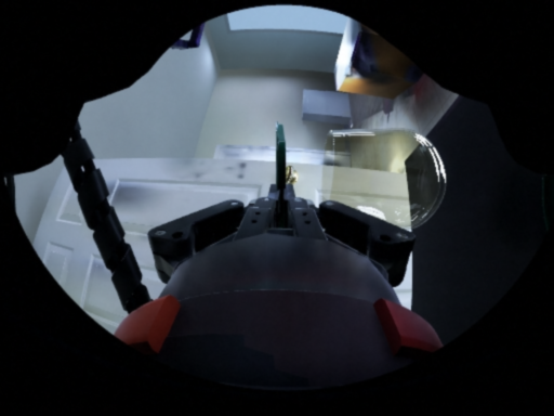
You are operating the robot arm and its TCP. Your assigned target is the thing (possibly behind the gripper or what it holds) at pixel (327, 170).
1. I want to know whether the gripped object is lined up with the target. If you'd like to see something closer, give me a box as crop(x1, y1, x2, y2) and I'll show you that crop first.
crop(220, 90, 390, 260)
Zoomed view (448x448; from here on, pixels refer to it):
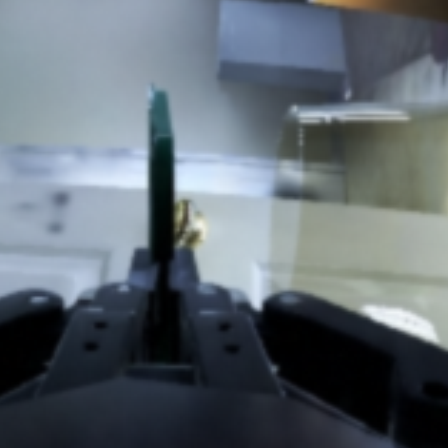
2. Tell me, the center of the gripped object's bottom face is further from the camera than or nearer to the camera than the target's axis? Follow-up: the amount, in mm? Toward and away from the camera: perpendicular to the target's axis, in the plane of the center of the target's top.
Unclear from this view: probably between 6.0 mm nearer and 22.0 mm further. I'd look again from closer, or from another side.
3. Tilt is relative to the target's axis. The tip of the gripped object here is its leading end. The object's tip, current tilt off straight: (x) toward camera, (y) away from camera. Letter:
y
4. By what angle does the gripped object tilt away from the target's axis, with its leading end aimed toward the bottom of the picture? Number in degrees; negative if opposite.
-4
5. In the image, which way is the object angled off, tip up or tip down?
Tip up
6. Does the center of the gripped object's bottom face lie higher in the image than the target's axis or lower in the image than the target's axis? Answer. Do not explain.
lower
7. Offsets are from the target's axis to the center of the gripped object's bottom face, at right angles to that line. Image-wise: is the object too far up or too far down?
Too far down
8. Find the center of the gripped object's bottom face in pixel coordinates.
[168, 232]
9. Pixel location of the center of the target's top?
[283, 212]
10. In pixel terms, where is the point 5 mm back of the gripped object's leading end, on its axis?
[153, 232]
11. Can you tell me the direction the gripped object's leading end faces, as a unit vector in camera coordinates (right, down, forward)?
[1.00, -0.01, 0.01]
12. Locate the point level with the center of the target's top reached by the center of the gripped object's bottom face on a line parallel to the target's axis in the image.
[278, 240]
